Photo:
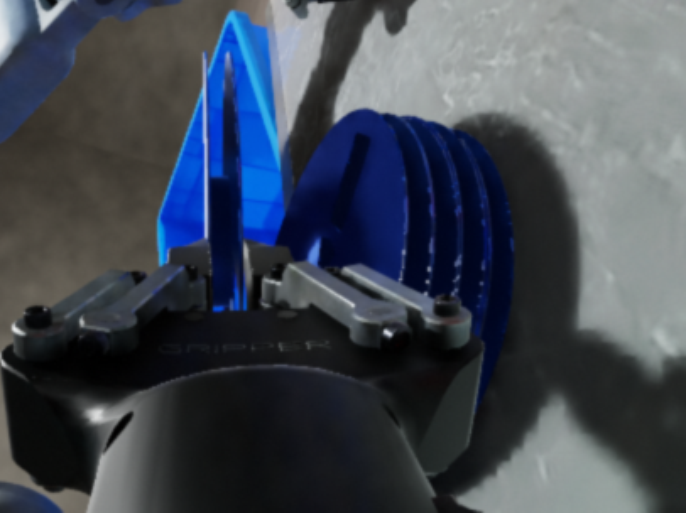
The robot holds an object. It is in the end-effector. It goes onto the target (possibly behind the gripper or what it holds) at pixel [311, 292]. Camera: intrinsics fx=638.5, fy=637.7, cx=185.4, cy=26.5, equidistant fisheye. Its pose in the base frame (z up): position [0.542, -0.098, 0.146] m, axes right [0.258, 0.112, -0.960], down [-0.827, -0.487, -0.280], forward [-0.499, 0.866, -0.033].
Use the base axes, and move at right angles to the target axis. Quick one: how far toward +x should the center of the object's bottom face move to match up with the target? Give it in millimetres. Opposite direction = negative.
-2.8

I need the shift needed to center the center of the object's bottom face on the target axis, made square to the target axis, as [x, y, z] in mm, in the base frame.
[-2.8, -17.9, 0.0]

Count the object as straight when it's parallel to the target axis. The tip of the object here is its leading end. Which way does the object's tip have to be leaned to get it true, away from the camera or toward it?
Away

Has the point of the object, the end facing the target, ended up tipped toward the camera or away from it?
Toward the camera

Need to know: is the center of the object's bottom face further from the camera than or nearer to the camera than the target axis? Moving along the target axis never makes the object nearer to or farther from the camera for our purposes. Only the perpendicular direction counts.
further

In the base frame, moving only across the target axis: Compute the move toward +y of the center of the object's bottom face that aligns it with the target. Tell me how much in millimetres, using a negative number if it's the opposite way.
-17.9

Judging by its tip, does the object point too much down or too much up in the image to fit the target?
up

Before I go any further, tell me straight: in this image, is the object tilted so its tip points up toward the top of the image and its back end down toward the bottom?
Yes

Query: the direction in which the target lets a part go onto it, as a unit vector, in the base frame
[0.00, 0.00, -1.00]
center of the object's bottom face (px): (231, 241)
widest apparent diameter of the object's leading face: 381 px
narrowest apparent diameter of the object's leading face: 19 px
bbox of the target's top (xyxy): [247, 108, 405, 481]
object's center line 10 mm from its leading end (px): (209, 241)
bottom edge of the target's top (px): (261, 470)
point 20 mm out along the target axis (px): (270, 284)
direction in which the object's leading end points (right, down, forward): [1.00, -0.01, -0.02]
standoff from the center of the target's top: 40.7 mm
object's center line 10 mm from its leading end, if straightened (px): (210, 236)
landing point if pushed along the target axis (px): (312, 260)
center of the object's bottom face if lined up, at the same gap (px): (226, 274)
